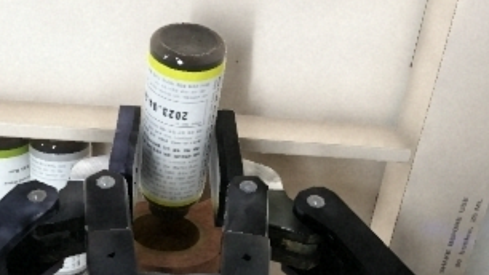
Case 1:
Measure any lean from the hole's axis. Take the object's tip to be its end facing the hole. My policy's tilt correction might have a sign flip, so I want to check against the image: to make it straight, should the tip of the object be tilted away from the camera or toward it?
The tip should be tilted toward the camera.
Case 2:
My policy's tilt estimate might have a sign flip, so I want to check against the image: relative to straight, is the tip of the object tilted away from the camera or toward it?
The tip is tilted away from the camera.
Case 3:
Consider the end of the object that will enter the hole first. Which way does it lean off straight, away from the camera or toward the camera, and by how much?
Away from the camera, 15°
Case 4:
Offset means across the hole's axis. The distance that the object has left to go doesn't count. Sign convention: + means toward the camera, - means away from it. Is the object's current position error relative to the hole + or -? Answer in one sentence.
The error is -.
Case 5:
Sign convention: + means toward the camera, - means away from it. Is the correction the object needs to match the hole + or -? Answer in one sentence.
The correction is +.
